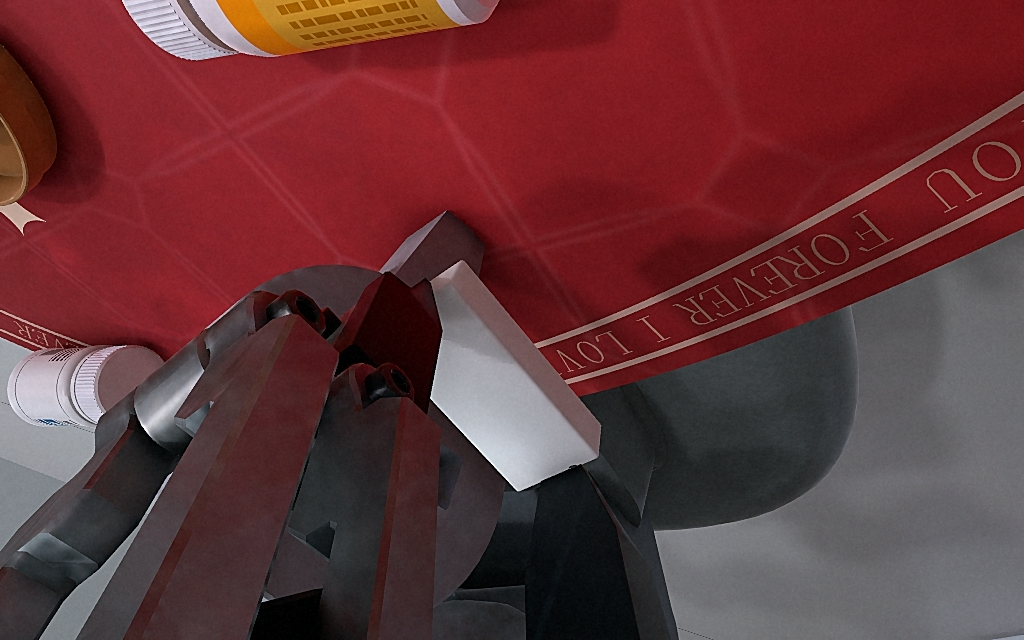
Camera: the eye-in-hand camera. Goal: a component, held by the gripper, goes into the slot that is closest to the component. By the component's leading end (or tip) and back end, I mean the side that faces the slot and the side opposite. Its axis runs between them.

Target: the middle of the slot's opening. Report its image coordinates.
[376, 430]
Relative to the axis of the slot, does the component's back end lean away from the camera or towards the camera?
Away
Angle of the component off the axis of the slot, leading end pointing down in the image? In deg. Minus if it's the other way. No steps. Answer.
6
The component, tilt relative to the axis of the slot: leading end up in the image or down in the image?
Down
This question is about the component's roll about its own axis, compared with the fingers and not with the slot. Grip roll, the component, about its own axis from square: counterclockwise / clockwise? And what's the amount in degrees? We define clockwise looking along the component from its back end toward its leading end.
0°
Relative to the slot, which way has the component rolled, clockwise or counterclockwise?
Clockwise
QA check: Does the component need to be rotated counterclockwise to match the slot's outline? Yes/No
Yes
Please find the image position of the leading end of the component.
[453, 403]
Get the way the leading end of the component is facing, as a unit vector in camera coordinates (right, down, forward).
[-0.77, 0.46, 0.44]
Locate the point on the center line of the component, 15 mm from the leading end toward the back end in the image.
[505, 375]
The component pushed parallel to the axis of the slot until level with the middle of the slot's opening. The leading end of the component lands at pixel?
[390, 428]
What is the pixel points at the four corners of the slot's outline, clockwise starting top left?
[299, 343], [464, 459], [446, 511], [268, 395]
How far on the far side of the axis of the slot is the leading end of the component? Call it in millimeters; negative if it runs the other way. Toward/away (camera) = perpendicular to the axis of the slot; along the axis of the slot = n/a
4.2
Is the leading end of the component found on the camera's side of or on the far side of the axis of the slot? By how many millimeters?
4.2 mm to the far side
